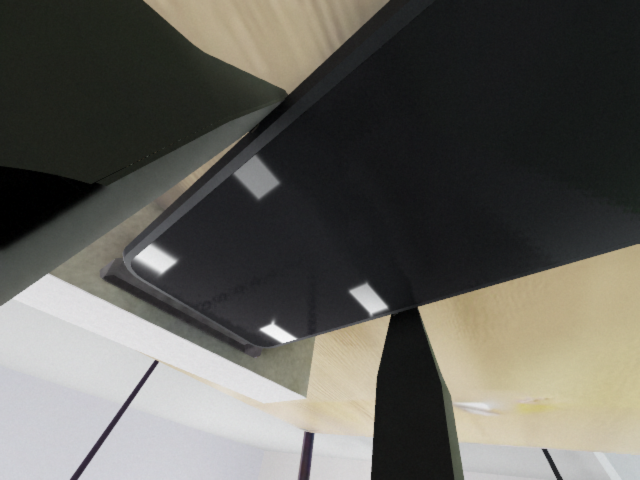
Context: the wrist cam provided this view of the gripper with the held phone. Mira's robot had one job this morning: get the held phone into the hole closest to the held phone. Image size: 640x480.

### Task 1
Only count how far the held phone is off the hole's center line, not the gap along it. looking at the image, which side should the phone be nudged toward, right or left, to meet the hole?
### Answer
left
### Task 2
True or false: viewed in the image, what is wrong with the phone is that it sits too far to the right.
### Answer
True
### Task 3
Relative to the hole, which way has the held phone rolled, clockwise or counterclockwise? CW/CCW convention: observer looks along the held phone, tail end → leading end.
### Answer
Counterclockwise
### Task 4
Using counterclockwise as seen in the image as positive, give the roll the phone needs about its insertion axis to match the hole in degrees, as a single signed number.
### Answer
-2
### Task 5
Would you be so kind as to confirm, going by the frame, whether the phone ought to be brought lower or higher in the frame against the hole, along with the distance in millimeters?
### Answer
Lower, 1.6 mm
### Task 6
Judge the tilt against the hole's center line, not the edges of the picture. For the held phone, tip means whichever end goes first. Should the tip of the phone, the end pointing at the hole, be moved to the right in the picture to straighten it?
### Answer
Yes
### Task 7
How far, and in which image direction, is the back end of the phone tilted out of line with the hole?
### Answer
7° to the right
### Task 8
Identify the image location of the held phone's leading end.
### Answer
(205, 308)
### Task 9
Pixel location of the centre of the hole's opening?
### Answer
(197, 313)
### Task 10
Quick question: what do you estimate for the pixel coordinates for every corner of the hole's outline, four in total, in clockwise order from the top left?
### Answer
(93, 274), (120, 254), (265, 339), (258, 360)
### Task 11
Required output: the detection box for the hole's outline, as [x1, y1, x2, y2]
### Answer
[93, 254, 265, 360]
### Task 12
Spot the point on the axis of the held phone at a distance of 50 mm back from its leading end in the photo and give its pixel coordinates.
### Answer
(281, 271)
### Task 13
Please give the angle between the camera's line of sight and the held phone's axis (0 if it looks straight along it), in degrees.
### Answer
33°
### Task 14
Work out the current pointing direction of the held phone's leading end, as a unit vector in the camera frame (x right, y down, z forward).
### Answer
[-0.82, 0.42, 0.40]
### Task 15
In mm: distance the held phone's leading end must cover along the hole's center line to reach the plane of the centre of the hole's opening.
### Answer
5.4 mm
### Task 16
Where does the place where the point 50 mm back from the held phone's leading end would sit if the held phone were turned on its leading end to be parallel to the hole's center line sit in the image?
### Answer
(268, 267)
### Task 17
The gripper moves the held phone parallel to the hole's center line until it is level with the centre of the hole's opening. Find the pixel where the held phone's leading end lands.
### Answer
(200, 311)
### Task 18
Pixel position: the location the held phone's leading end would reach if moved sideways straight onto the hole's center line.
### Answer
(202, 310)
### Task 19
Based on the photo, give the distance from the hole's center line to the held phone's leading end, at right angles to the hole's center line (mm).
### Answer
1.9 mm
